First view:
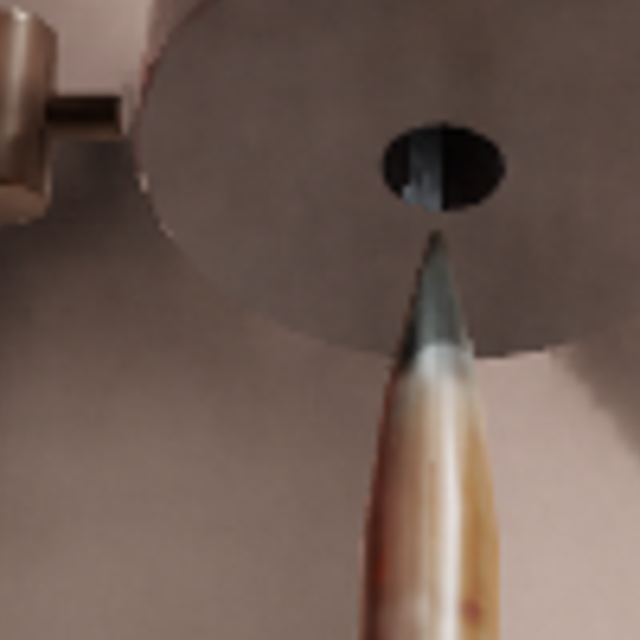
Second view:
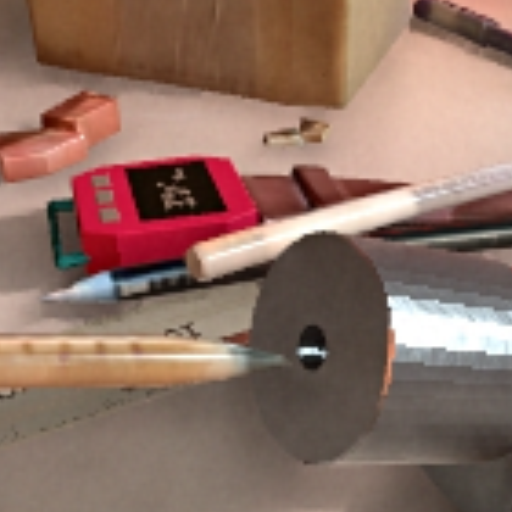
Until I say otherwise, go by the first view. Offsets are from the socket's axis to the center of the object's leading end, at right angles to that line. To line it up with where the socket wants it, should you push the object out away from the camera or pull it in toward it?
Pull in
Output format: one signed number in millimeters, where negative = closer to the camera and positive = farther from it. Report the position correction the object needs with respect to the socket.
-3
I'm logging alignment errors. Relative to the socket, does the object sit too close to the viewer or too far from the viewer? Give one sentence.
It sits too far from the viewer.
